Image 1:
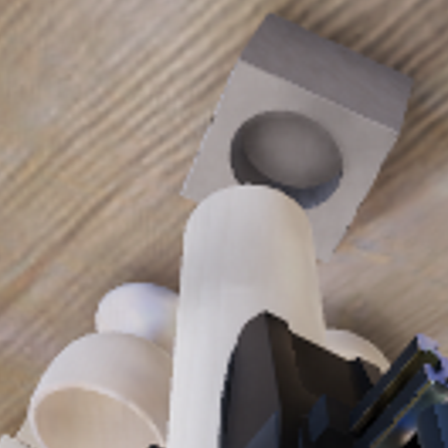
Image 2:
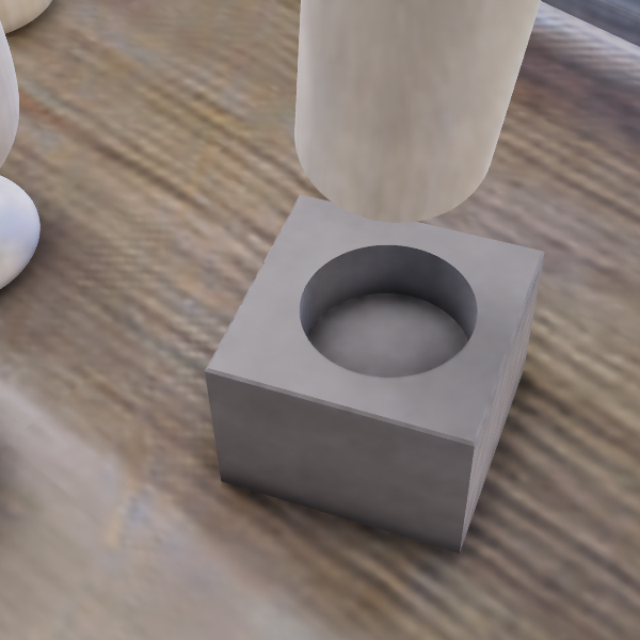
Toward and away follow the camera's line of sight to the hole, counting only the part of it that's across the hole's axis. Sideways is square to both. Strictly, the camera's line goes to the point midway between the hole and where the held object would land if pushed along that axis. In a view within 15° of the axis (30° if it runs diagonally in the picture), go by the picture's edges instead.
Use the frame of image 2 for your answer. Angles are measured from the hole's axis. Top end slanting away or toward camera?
toward
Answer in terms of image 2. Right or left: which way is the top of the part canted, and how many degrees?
Right, 4.8 degrees
